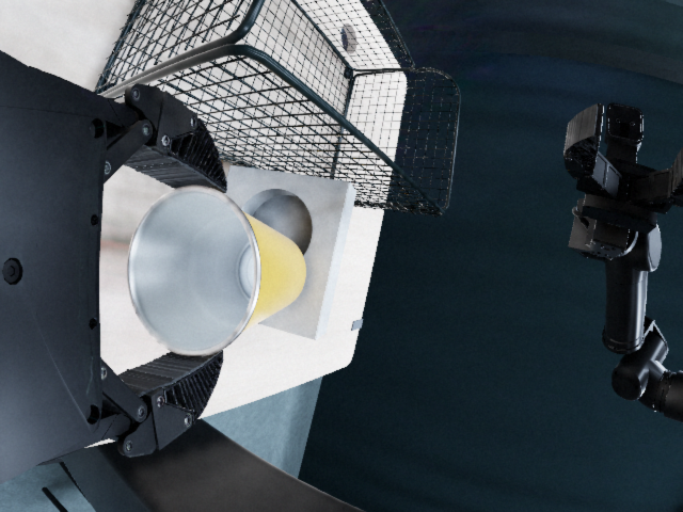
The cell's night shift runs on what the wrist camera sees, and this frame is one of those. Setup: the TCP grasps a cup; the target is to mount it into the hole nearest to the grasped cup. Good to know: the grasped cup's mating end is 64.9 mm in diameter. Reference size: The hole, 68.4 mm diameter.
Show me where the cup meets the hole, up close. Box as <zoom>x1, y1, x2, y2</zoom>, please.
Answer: <zoom>130, 130, 400, 400</zoom>
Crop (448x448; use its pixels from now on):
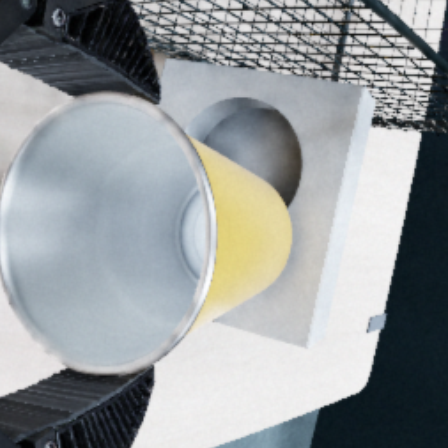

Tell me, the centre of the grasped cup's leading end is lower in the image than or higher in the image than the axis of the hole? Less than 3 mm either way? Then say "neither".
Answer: lower

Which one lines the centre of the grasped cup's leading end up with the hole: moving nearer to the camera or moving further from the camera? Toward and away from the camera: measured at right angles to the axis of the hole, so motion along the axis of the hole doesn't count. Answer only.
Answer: further

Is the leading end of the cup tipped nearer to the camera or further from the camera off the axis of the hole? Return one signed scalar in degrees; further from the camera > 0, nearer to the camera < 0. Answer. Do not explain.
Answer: 0

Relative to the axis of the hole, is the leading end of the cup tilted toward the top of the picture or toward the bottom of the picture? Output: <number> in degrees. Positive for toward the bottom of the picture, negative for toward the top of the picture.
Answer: 0
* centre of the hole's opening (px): [234, 166]
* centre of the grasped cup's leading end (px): [232, 234]
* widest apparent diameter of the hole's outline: 141 px
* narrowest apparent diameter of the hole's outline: 127 px
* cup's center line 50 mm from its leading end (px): [183, 234]
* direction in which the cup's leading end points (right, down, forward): [0.20, 0.05, 0.98]
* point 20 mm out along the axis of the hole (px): [217, 160]
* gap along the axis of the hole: 2.7 mm
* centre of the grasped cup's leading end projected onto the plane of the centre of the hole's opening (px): [235, 234]
